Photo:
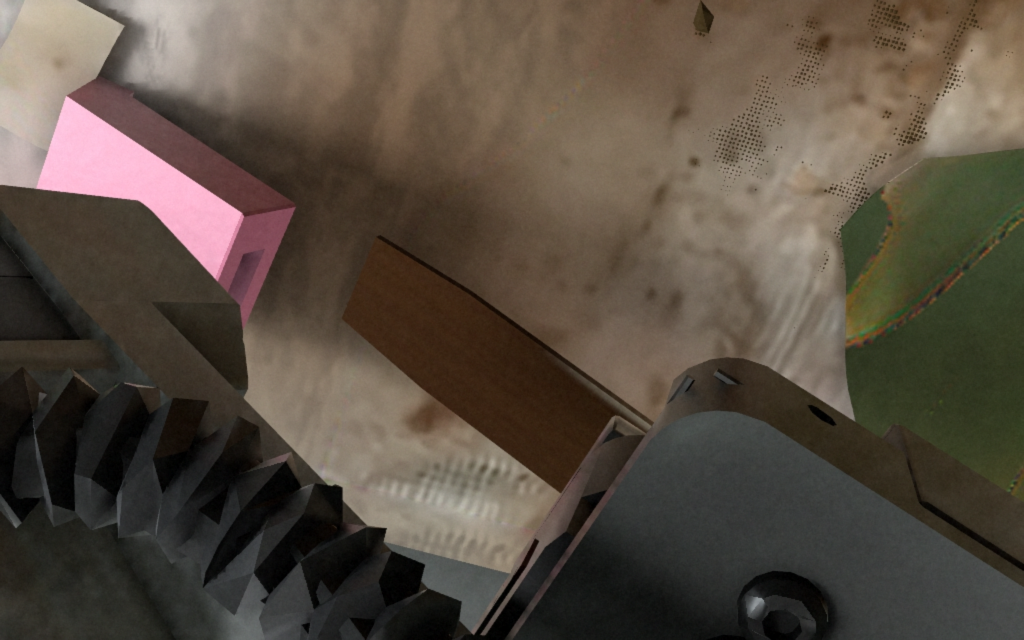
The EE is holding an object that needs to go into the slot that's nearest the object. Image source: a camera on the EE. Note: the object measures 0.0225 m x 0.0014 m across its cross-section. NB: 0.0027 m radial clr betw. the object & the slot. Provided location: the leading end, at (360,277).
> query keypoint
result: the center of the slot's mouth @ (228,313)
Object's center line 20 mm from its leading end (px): (445,340)
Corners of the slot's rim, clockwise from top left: (243,253), (265,248), (214,368), (192,377)
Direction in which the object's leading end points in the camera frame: [-0.79, -0.57, 0.22]
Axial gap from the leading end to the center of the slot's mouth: 19.6 mm
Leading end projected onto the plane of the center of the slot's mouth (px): (277,222)
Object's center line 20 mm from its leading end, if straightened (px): (449,336)

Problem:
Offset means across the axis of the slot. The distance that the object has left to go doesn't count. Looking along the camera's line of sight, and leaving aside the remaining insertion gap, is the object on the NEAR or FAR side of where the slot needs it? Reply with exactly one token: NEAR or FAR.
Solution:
NEAR

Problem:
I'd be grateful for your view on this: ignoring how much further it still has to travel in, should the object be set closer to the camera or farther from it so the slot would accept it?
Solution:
farther

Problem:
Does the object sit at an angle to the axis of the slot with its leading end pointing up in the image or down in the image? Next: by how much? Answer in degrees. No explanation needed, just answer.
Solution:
3° up

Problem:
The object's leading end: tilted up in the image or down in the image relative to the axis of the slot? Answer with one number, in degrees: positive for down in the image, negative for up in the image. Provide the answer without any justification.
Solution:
-3

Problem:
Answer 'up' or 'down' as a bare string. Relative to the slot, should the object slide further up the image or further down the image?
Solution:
down

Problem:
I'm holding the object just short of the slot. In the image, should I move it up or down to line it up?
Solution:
down

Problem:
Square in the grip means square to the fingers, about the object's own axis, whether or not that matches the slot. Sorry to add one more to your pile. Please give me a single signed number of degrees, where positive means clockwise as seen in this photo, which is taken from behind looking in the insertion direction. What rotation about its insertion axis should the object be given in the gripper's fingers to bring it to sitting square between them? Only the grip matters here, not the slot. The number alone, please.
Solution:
12

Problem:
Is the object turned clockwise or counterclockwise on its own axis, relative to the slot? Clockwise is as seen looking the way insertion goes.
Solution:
Counterclockwise
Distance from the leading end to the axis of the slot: 20.0 mm
